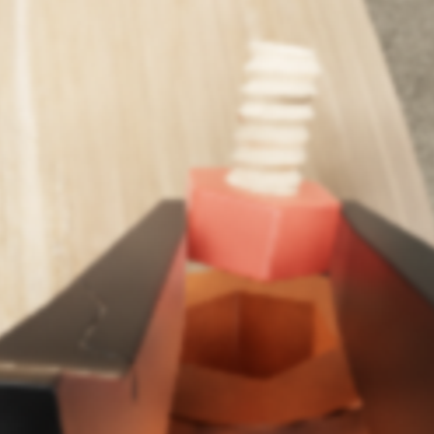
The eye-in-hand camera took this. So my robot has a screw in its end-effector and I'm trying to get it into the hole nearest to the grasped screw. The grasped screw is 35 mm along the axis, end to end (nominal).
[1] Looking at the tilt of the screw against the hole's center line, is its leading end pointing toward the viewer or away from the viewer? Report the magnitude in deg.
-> 4 deg toward
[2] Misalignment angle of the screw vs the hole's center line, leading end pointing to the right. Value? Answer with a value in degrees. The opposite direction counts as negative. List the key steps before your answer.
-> Leading end at x=250, y=253
30 mm back along its center line: x=281, y=77
If it were straight, that would be at x=249, y=76
The difference has a component of 31.8 px to the right
At about 6.24 px/mm, that's 31.8 / 6.24 = 5.1 mm
Its back end leans asin(5.1 / 30) = 10° that way, so its leading end points to the left
Answer: -10
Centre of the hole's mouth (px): x=248, y=330
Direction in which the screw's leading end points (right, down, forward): [-0.14, 0.98, 0.16]
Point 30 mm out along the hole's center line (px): x=249, y=167
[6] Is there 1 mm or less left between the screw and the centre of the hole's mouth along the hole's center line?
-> No
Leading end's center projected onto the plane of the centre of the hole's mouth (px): x=250, y=329
